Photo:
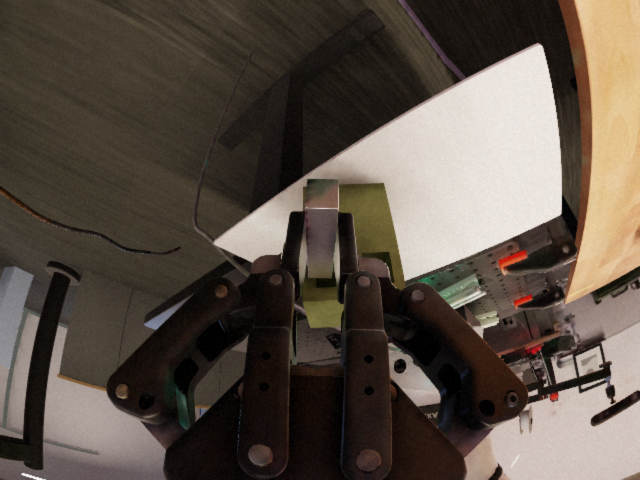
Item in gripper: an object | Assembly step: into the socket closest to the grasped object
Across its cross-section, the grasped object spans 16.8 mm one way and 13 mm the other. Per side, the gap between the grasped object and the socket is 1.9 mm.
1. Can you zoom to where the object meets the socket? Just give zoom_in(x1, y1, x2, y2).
zoom_in(250, 190, 380, 320)
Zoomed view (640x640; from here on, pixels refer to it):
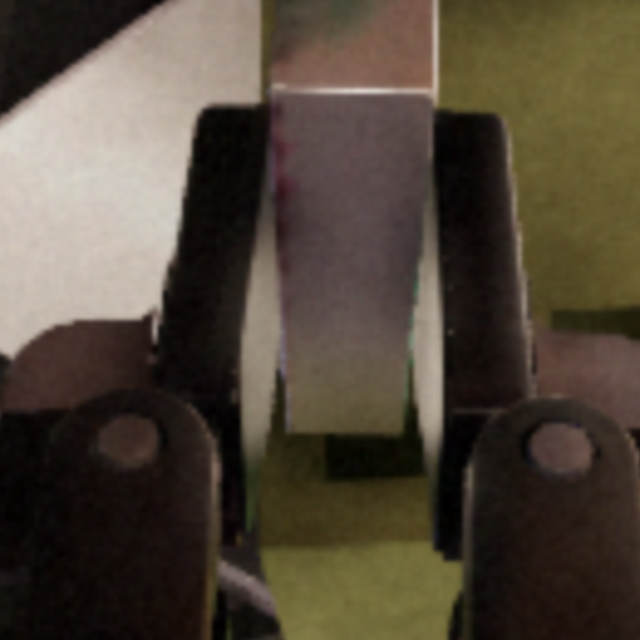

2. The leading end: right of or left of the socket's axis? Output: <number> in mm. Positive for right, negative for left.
-3.9

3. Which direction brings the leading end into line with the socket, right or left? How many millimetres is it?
Right, 3.9 mm

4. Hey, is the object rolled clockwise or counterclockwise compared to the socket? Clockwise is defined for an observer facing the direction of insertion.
Clockwise

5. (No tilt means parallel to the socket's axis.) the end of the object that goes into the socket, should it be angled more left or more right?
right

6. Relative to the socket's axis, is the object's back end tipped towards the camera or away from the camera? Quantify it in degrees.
Away, 1°
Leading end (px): (347, 371)
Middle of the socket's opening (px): (383, 397)
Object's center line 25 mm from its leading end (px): (349, 247)
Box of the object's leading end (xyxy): [286, 307, 404, 438]
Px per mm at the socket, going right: 8.7
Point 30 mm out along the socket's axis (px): (375, 256)
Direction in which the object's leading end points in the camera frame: [-0.01, 0.56, 0.83]
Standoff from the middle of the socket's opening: 3.5 mm
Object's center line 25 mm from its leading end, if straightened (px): (334, 251)
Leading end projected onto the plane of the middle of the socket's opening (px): (348, 385)
